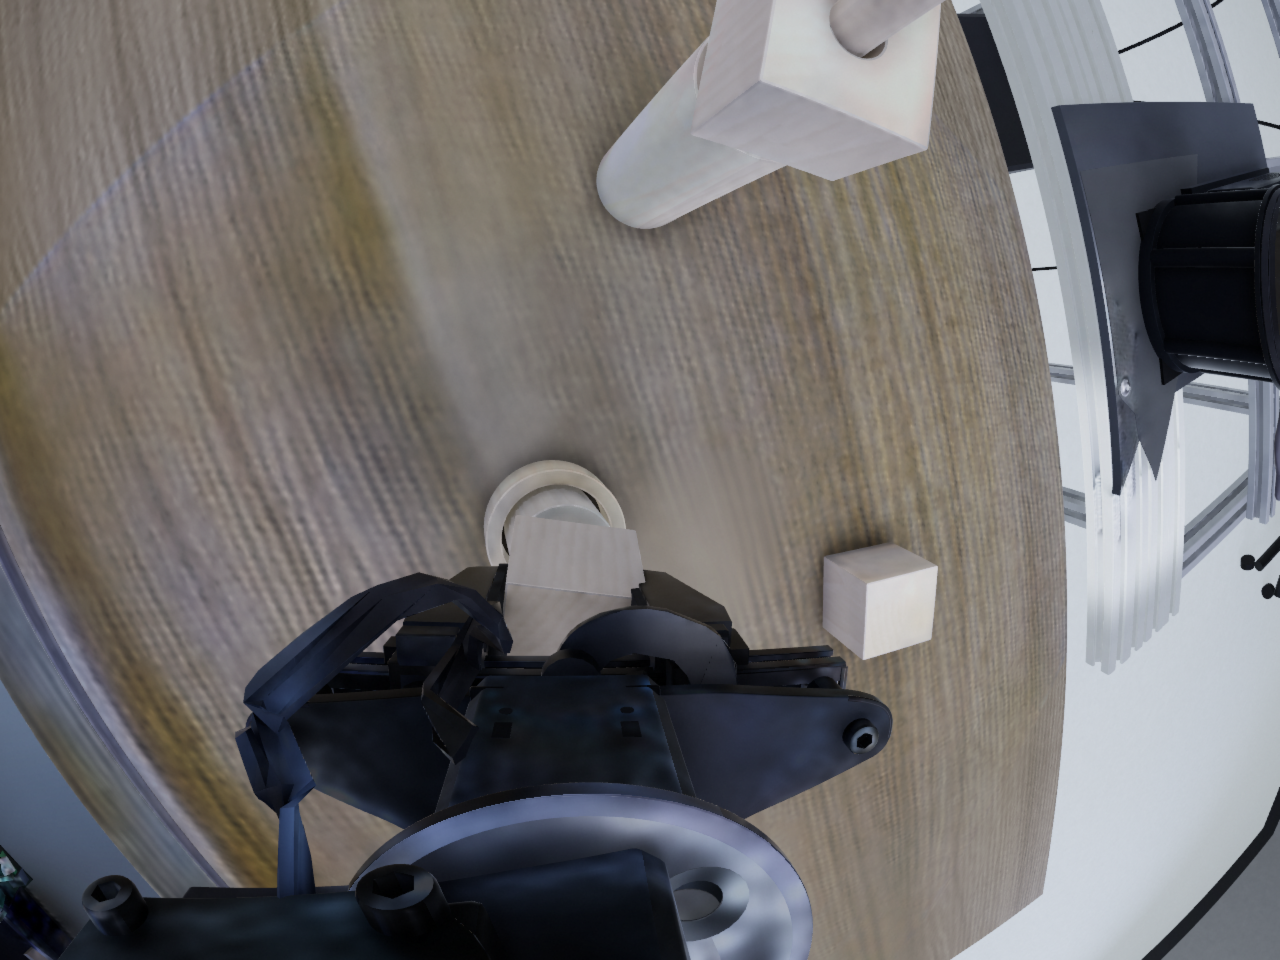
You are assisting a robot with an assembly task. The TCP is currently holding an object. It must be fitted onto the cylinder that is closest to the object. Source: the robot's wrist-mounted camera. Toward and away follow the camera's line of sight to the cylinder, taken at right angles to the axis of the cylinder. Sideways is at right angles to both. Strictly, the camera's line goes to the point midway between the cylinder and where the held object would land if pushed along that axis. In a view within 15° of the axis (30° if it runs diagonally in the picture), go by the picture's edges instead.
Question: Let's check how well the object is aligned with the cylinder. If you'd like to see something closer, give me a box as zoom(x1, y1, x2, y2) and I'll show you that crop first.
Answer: zoom(440, 440, 680, 680)
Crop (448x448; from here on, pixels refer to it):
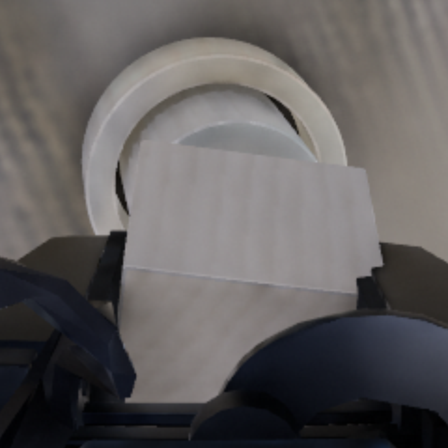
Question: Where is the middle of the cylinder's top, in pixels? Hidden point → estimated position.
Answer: [234, 218]
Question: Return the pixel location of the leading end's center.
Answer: [238, 248]
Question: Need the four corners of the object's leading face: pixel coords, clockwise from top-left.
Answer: [141, 137], [366, 167], [326, 346], [119, 322]
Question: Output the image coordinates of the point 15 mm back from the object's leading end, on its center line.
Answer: [238, 313]
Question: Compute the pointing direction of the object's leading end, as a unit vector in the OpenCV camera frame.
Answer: [-0.10, -0.42, 0.90]
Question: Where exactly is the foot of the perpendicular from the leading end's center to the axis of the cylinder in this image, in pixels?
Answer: [249, 249]
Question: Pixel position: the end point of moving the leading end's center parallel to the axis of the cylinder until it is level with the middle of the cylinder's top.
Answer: [224, 217]
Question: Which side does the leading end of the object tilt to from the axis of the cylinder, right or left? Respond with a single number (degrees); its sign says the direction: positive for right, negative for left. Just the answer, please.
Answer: 13
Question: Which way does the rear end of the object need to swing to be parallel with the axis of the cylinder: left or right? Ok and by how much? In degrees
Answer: 13 deg right
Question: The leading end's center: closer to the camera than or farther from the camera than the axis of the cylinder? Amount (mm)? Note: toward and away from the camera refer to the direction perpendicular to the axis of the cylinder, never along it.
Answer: 0.8 mm closer
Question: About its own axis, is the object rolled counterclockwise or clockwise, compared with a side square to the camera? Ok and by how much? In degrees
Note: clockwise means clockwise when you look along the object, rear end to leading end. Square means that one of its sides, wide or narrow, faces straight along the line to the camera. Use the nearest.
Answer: 8 deg clockwise
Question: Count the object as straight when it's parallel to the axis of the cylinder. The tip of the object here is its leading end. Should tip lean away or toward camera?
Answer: away
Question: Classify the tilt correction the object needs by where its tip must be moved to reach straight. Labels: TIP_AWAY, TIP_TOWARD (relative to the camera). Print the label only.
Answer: TIP_AWAY
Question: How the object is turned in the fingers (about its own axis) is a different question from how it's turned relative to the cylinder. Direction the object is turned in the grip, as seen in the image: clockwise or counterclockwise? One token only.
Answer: clockwise
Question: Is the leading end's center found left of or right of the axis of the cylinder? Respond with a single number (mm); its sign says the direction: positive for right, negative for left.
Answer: -1.3
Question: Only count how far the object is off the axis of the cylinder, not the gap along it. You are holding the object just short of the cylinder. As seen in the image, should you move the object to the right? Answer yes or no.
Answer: Yes
